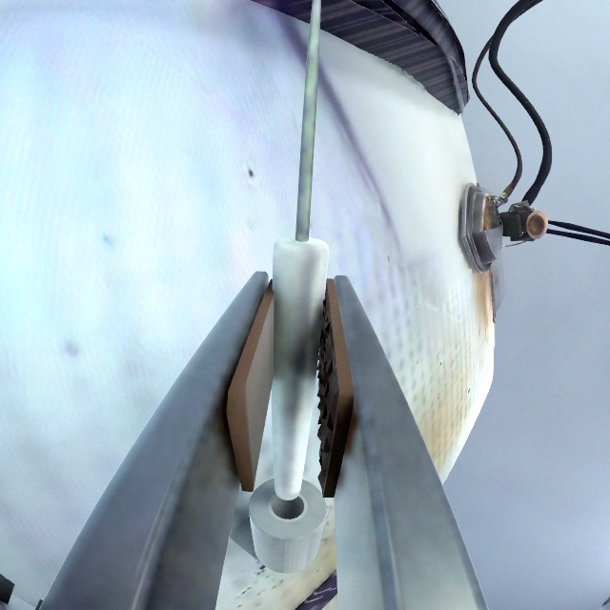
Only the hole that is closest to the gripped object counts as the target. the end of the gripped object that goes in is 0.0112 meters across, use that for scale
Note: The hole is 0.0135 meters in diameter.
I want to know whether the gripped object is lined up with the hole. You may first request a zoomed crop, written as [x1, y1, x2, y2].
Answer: [230, 430, 360, 560]
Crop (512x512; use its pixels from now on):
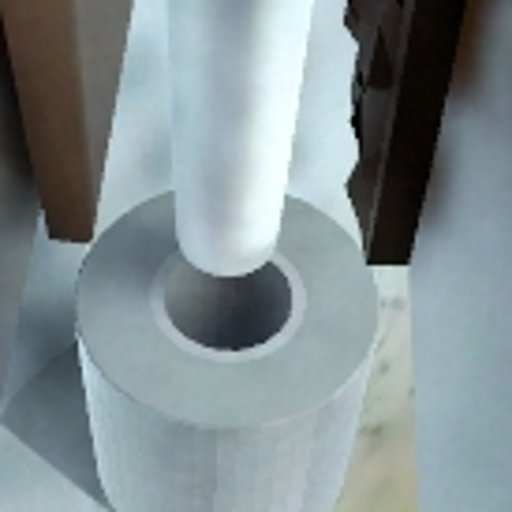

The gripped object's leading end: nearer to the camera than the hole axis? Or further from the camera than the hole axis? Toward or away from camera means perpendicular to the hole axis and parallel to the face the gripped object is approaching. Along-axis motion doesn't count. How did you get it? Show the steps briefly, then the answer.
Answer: Leading end at [226, 241], hole at [228, 297]
Gap along the axis ≈ 7.4 mm
Pushed straight in, it lands at [225, 279]
Its miss has a component of 18.1 px further from the camera
Scale that way ≈ 7.69 px/mm
Offset = 18.1 / 7.69 = 2.4 mm
Answer: Further

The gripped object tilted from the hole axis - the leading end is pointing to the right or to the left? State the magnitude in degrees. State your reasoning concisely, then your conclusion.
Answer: Leading end at [226, 241]
30 mm back along its center line: [236, 56]
If it were straight, that would be at [234, 50]
The difference has a component of 2.0 px to the right
At about 11.87 px/mm, that's 2.0 / 11.87 = 0.2 mm
Its back end leans asin(0.2 / 30) = 0° that way
Answer: 0°
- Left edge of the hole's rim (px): [162, 293]
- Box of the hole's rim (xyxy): [163, 246, 292, 351]
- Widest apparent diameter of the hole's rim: 130 px
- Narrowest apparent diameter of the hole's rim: 104 px
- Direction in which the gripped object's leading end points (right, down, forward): [-0.06, 0.91, 0.40]
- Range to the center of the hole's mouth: 13.7 cm
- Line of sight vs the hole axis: 31°
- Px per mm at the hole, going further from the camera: 7.8
